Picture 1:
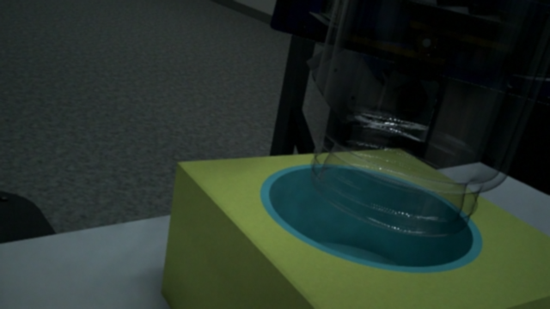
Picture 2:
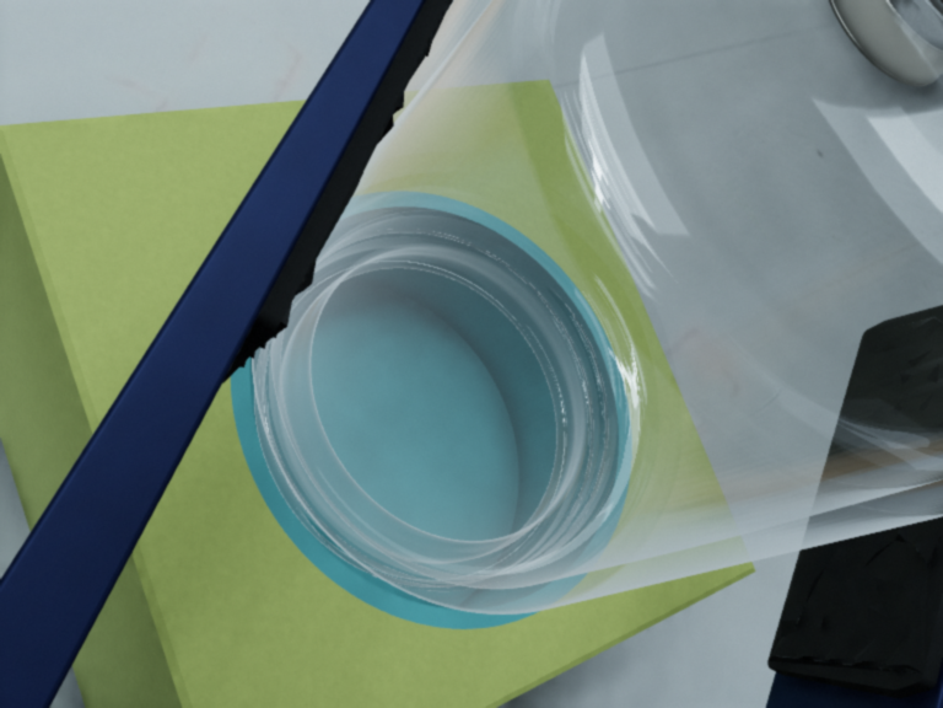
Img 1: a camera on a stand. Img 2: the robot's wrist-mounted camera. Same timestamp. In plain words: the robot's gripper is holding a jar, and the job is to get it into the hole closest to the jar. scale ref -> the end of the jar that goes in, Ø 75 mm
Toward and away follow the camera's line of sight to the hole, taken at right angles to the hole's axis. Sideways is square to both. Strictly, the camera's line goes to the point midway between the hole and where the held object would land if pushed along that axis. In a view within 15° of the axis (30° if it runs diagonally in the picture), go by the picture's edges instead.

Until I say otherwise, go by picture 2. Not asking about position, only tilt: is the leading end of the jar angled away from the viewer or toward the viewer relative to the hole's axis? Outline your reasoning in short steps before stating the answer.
If it were straight, the jar would be seen about 33° from end-on
It's seen about 30° from end-on
Its rear end leans 33 - 30 = 3° toward the viewer, so its leading end points away from the viewer
=> Away

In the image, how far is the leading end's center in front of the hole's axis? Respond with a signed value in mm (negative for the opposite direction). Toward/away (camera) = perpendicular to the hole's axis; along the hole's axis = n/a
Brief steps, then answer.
Picture 2: leading end at [421, 412], hole at [451, 396]
Picture 1: leading end at [387, 197], hole at [369, 209]
Let g be the gap along the axis, d the offset away from picture 2's camera, and s the offset downward in picture 2
s ≈ -0.3 mm
In picture 2 it looks -5.9 mm out along the axis: 0.57 g + 0.82 d = -5.9
In picture 1 it looks 6.3 mm out along the axis: 0.91 g - 0.35 d + 0.22 s = 6.3
Solving: g = 3.3 mm, d = -9.5 mm
=> 9.5
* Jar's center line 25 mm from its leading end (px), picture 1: [406, 137]
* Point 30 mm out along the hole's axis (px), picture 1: [389, 135]
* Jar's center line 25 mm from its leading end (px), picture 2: [489, 367]
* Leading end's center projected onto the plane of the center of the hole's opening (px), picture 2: [413, 417]
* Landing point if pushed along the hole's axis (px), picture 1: [385, 205]
